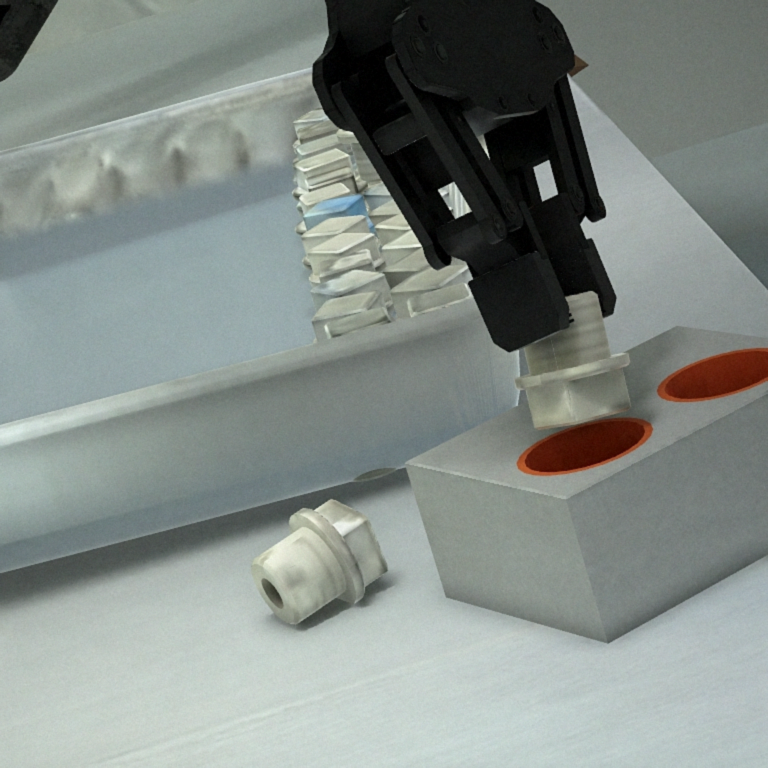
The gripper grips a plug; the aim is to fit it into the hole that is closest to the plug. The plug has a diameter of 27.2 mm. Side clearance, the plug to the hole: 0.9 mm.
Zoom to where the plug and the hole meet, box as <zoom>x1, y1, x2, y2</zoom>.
<zoom>460, 300, 700, 540</zoom>
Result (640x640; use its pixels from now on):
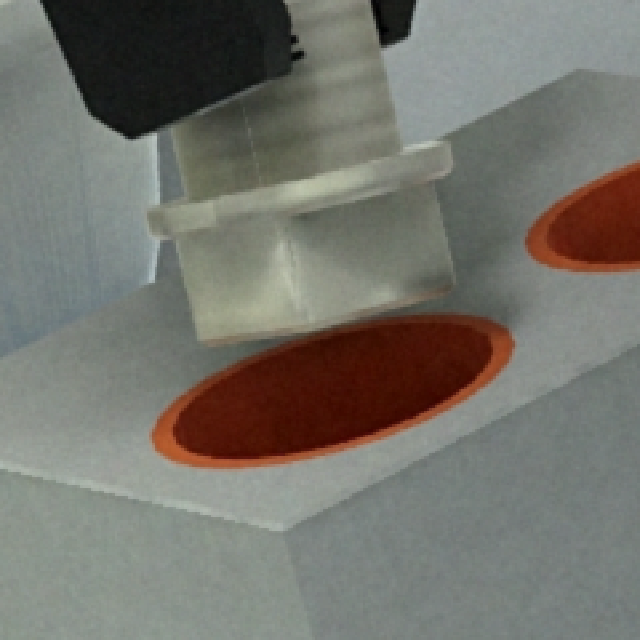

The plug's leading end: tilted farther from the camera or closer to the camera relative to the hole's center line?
closer

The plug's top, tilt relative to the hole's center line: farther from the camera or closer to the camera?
farther

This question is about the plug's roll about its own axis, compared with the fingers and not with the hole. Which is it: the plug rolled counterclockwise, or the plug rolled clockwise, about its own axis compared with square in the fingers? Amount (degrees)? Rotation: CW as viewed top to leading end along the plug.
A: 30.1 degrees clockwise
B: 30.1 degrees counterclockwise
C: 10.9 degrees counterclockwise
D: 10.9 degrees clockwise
A

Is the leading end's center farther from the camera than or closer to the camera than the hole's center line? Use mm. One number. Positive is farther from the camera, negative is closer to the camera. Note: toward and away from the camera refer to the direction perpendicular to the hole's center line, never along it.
+0.7

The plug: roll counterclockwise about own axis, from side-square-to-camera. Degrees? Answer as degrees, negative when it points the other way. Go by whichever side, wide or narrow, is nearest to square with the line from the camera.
+34.8

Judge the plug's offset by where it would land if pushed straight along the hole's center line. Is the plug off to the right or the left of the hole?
It's off to the right.

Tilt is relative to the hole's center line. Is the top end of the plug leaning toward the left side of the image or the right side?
Right side

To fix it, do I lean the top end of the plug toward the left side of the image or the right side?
Left side

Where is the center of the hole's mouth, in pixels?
[332, 389]

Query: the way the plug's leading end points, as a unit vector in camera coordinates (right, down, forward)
[0.23, 0.97, 0.03]

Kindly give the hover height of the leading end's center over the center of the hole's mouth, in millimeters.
6.0 mm

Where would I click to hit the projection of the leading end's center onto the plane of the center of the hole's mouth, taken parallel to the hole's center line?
[346, 382]
